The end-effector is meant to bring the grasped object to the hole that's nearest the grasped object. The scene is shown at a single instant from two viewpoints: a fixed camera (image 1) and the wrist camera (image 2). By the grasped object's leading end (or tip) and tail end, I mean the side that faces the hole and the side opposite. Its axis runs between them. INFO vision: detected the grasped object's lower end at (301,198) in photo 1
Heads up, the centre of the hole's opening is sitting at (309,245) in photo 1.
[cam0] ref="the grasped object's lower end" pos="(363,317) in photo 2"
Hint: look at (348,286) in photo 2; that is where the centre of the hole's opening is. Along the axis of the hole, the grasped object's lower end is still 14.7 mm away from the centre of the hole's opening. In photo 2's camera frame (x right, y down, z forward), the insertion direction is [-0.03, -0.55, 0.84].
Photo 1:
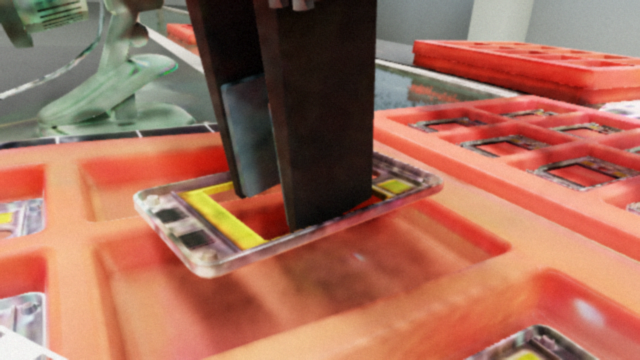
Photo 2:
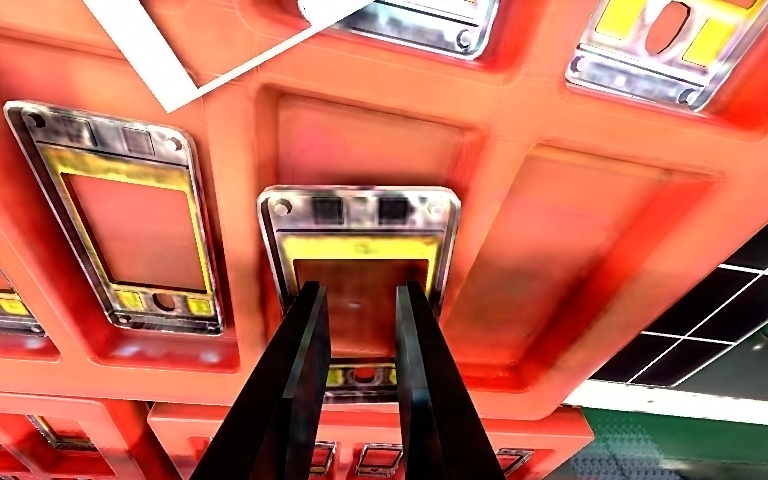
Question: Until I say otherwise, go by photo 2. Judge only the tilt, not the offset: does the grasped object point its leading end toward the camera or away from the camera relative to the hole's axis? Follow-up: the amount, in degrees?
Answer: 0°

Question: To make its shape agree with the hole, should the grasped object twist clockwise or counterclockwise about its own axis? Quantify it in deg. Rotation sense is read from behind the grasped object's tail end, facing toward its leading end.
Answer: Clockwise, 9°

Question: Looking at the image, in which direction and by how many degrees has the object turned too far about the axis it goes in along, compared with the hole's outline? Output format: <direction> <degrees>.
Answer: counterclockwise 9

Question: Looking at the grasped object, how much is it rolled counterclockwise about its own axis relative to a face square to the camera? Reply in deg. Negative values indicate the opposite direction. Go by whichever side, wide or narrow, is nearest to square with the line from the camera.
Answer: +2

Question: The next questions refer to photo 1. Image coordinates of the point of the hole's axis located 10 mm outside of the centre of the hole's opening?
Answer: (311,218)

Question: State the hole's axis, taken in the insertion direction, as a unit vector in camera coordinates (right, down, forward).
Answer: [-0.05, 0.92, 0.39]

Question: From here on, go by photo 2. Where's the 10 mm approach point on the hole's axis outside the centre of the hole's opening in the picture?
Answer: (346,306)

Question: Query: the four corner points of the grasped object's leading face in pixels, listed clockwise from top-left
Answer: (257,182), (460,184), (421,391), (308,394)

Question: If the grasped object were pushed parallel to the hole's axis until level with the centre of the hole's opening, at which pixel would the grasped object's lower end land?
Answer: (364,287)

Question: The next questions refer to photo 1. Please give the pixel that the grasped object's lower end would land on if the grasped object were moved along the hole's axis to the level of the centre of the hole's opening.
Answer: (300,236)
